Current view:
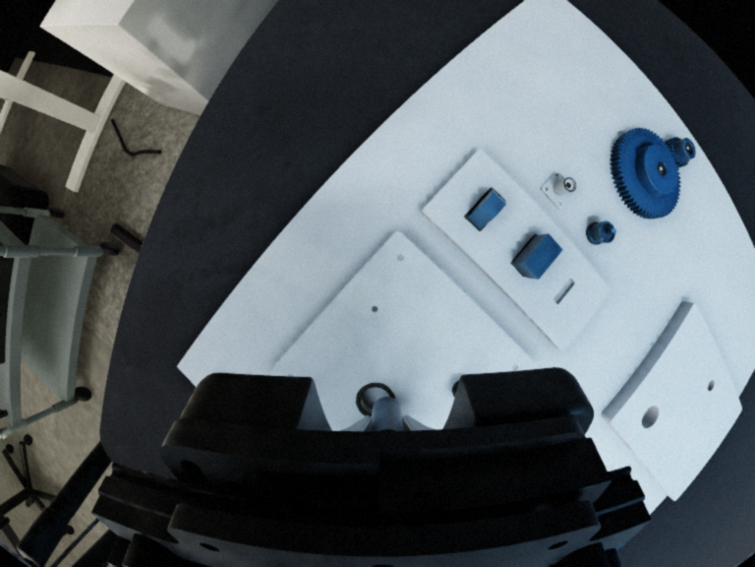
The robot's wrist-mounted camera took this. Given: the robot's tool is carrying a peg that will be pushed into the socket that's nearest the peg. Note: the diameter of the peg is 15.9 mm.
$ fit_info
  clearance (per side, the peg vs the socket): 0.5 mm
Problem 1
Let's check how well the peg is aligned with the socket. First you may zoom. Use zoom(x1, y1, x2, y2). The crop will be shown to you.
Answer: zoom(360, 360, 460, 460)
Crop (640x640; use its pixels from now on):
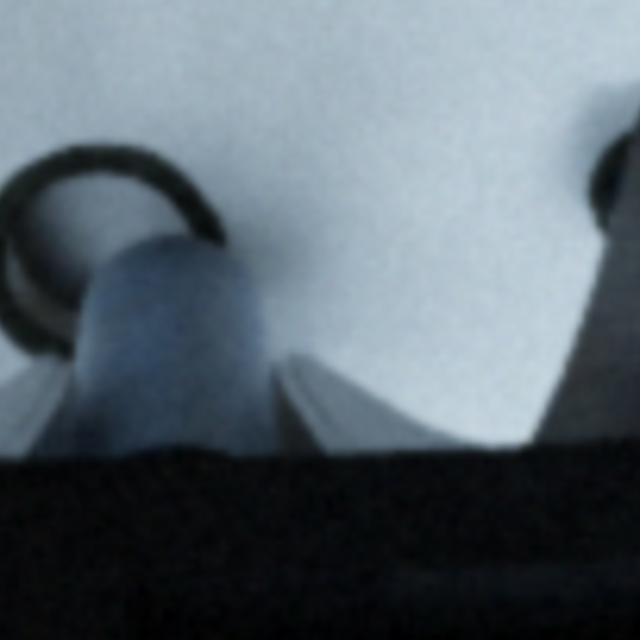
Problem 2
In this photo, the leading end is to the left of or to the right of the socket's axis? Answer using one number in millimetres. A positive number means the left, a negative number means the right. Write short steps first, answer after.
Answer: Leading end at x=173, y=320, socket at x=101, y=264
Gap along the axis ≈ 3.9 mm
Pushed straight in, it lands at x=173, y=302
Its miss has a component of 74.5 px to the right
Scale that way ≈ 11.44 px/mm
Offset = 74.5 / 11.44 = 6.5 mm
Answer: -6.5
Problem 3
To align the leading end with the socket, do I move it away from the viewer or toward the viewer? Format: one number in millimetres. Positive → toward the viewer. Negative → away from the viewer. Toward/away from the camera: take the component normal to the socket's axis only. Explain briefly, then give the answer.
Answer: Leading end at x=173, y=320, socket at x=101, y=264
Gap along the axis ≈ 3.9 mm
Pushed straight in, it lands at x=173, y=302
Its miss has a component of 35.3 px away from the viewer
Scale that way ≈ 10.4 px/mm
Offset = 35.3 / 10.4 = 3.4 mm
Answer: 3.4
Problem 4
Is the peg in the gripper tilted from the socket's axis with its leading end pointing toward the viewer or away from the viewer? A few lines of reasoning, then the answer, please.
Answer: Leading end at x=173, y=320
30 mm back along its center line: x=175, y=449
If it were straight, that would be at x=173, y=485
The difference has a component of 35.6 px toward the viewer
At about 11.81 px/mm, that's 35.6 / 11.81 = 3.0 mm
Its rear end leans asin(3.0 / 30) = 6° that way, so its leading end points away from the viewer
Answer: away
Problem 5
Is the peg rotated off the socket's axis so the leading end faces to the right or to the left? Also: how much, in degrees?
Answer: 0 degrees
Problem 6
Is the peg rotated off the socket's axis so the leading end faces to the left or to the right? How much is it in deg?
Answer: 0 degrees
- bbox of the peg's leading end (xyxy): [81, 233, 266, 406]
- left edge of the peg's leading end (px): x=81, y=316
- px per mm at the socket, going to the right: 11.5
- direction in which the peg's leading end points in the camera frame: [0.02, 0.04, 1.00]
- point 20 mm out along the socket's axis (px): x=92, y=361
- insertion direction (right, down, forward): [0.03, -0.06, 1.00]
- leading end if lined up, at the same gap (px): x=99, y=281
